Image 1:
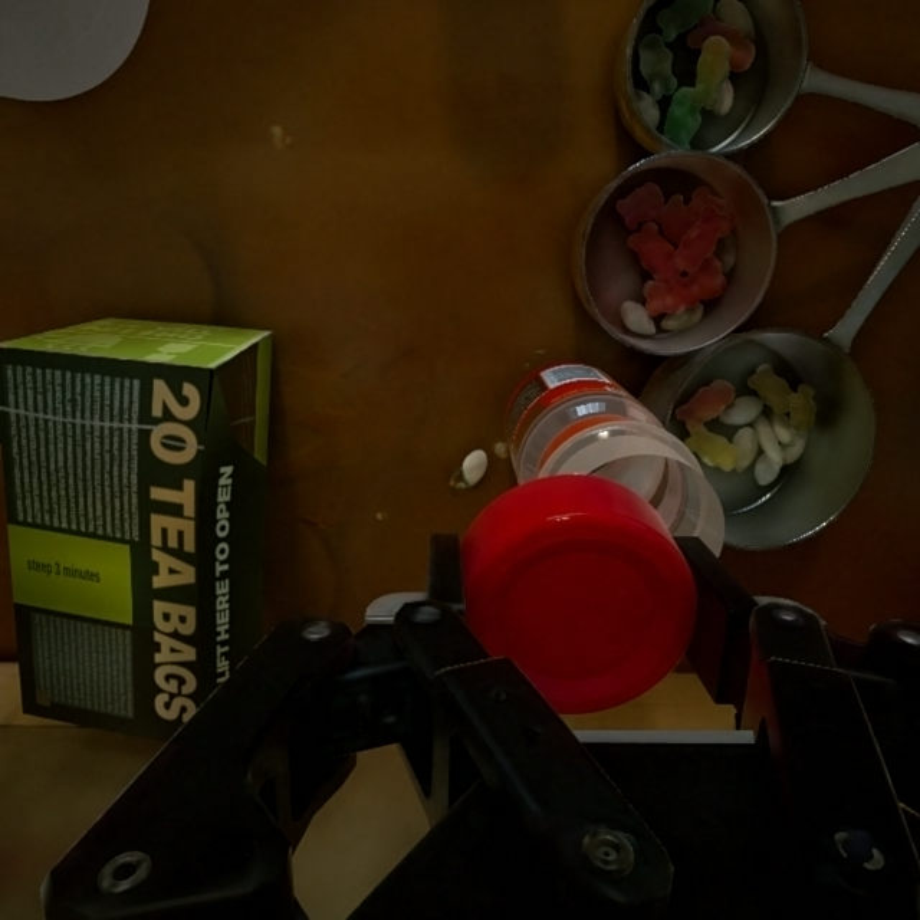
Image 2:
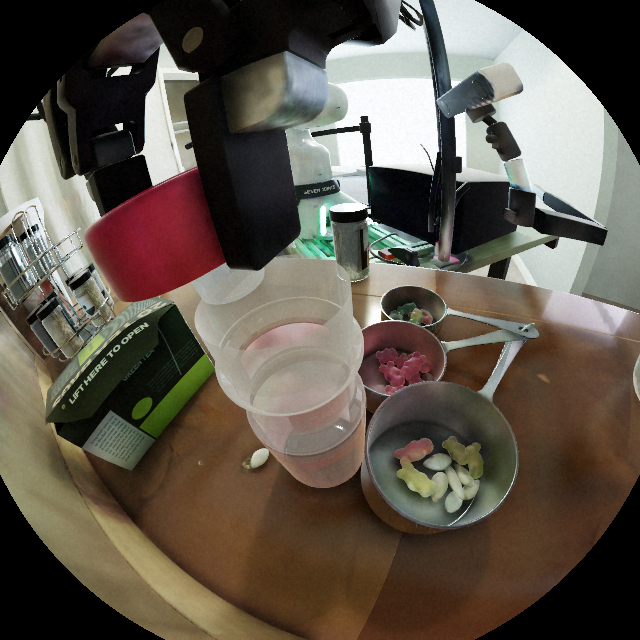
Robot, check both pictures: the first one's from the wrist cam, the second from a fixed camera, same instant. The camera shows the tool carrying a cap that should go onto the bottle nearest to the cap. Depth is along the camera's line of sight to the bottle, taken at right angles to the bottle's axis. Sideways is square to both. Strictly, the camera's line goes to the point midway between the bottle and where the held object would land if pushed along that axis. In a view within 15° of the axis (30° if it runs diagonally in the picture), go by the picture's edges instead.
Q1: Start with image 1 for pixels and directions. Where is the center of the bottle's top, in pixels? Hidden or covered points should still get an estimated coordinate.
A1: [622, 510]
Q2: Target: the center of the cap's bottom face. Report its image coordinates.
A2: [564, 574]
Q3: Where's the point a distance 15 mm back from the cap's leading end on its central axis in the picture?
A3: [574, 610]
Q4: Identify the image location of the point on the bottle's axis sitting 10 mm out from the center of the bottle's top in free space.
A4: [630, 524]
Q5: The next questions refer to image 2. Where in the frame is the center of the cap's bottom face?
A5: [190, 242]
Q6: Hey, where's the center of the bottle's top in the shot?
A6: [283, 337]
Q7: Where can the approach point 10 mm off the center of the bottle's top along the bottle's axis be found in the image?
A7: [276, 313]
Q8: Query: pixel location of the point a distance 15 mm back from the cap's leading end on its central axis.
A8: [170, 197]
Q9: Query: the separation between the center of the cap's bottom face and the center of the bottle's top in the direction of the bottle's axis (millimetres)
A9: 35
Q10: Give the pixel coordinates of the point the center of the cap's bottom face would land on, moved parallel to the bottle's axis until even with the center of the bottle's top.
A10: [228, 332]
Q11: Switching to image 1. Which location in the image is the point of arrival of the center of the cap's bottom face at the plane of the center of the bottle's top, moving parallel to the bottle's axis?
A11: [545, 518]
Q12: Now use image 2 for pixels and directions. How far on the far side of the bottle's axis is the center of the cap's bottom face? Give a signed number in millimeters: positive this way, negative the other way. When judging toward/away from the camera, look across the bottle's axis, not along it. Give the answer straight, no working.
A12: 15
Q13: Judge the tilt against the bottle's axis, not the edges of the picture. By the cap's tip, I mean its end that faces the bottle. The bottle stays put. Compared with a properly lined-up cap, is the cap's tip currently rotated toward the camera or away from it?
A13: The tip is rotated 3° away from the camera.
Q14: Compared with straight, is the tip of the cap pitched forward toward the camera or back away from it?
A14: The tip is pitched back away from the camera.
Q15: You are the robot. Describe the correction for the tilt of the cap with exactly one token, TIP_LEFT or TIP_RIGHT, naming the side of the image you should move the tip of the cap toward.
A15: TIP_LEFT
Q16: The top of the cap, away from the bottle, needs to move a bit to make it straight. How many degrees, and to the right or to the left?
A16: 3° to the right
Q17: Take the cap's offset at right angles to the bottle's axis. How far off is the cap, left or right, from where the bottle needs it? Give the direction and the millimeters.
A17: 17 mm left
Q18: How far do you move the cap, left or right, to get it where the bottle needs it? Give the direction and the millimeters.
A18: 17 mm right
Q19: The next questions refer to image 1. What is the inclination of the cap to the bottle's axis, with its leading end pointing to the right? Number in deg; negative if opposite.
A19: 2
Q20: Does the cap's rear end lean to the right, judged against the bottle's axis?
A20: No
